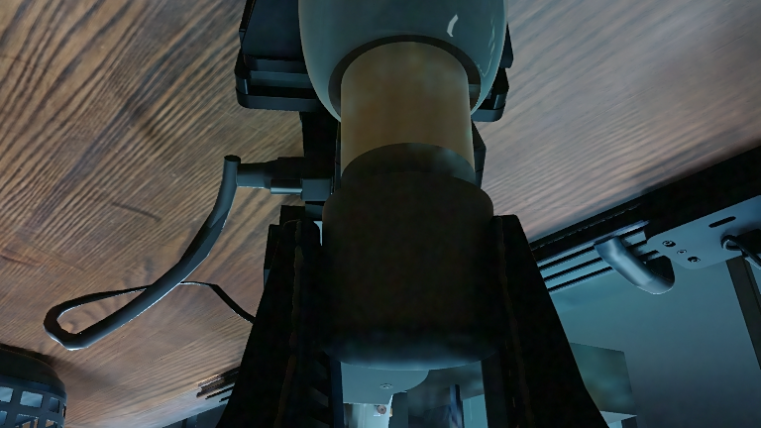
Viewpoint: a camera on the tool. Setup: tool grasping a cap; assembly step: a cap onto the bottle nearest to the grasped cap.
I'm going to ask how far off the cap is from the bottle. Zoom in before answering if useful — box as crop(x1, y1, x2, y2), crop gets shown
crop(240, 68, 600, 428)
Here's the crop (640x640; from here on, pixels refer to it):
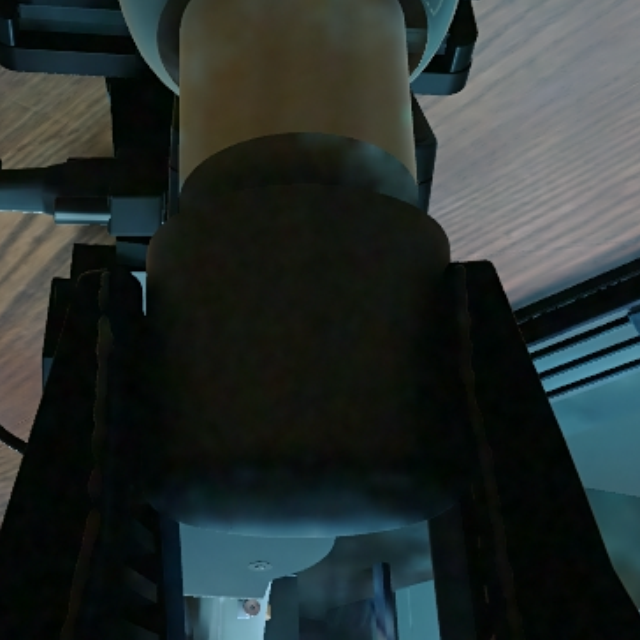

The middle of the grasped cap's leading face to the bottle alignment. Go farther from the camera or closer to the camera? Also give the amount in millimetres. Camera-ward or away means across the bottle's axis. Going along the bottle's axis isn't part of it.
0 mm

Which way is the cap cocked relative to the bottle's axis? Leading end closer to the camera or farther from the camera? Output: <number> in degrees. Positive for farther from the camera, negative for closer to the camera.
-4

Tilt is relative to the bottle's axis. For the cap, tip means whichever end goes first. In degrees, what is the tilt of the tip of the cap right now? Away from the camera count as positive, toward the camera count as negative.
-4°

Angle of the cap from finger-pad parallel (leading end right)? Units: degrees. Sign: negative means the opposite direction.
0

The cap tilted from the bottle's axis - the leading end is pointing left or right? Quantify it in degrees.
0°

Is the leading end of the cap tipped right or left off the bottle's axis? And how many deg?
0°
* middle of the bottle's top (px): [298, 212]
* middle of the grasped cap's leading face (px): [297, 259]
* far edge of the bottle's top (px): [300, 273]
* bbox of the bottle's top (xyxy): [180, 141, 418, 272]
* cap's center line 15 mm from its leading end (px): [300, 393]
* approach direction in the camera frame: [-0.01, -0.86, 0.51]
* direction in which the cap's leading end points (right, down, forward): [0.00, -0.90, 0.44]
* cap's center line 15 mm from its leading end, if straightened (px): [301, 389]
